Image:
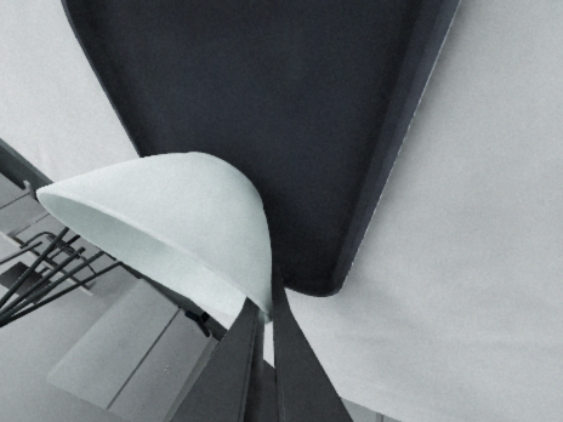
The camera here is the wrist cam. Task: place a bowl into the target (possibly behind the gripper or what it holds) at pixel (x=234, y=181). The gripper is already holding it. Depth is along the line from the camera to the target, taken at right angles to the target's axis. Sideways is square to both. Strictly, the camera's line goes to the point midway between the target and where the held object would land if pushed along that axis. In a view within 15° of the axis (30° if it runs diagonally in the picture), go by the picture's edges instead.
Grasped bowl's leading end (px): (218, 194)
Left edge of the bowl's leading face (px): (174, 162)
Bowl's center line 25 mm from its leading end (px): (198, 225)
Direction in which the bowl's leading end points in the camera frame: [0.39, -0.80, 0.45]
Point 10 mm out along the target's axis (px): (226, 191)
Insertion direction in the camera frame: [0.45, -0.68, 0.58]
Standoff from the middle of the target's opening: 6.9 mm
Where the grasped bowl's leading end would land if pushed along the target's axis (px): (223, 188)
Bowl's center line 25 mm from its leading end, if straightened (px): (194, 219)
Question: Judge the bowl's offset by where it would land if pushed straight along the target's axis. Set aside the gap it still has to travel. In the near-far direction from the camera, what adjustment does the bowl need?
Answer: Move it nearer the camera.
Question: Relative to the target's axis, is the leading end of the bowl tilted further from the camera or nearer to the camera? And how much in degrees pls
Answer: 6 degrees nearer
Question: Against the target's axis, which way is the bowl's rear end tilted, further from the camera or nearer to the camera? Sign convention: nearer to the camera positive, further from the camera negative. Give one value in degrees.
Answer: -6
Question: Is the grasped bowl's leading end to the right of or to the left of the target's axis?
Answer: Left
